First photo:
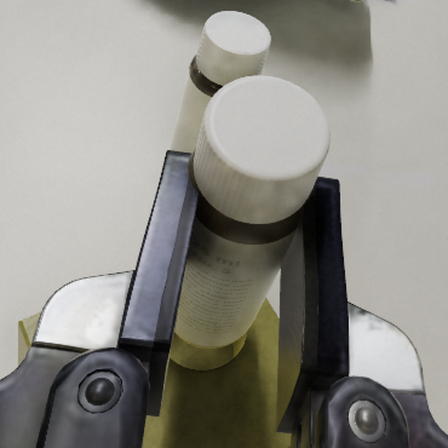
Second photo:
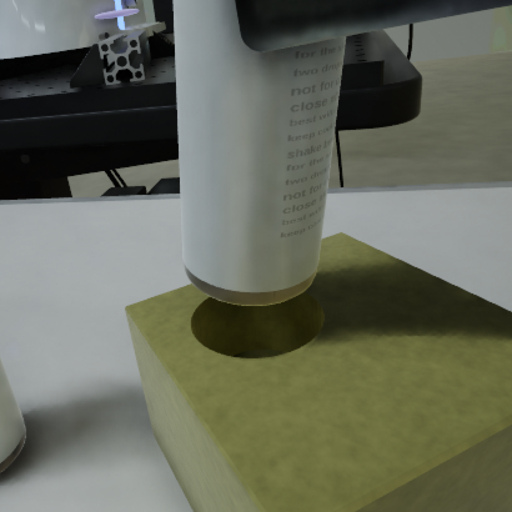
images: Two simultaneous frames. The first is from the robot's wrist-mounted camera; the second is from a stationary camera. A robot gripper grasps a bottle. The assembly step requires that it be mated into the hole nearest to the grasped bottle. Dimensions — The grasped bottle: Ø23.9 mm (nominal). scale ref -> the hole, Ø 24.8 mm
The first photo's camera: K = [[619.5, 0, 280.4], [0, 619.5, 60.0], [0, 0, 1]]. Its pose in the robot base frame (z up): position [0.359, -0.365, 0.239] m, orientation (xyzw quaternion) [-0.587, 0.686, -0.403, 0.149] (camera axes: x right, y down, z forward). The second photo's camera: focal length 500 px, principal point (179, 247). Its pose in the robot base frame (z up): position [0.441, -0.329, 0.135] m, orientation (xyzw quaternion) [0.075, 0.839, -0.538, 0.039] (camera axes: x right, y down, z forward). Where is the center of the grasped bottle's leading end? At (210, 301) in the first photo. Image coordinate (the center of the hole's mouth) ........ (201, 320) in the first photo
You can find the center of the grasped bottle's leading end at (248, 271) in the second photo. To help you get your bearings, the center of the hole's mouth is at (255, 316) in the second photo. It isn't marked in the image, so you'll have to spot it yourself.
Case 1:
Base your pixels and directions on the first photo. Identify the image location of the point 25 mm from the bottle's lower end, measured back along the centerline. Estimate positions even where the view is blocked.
(223, 260)
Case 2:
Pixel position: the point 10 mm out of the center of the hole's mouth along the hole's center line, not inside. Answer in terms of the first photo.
(209, 302)
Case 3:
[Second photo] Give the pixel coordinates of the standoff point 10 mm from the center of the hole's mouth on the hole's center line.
(251, 270)
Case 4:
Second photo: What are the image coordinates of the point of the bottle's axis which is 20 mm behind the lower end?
(253, 167)
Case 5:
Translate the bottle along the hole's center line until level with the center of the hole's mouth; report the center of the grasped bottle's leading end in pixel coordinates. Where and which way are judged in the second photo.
(253, 315)
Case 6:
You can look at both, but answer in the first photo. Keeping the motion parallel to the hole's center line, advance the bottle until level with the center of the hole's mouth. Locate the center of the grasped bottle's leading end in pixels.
(202, 319)
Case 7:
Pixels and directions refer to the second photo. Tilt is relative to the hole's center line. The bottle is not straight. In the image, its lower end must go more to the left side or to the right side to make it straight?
right
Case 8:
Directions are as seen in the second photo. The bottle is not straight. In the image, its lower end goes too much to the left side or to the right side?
left
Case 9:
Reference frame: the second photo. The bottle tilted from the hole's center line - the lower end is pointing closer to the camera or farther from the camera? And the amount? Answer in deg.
4° farther
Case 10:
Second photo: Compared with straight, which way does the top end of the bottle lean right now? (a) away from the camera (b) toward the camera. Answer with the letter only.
b
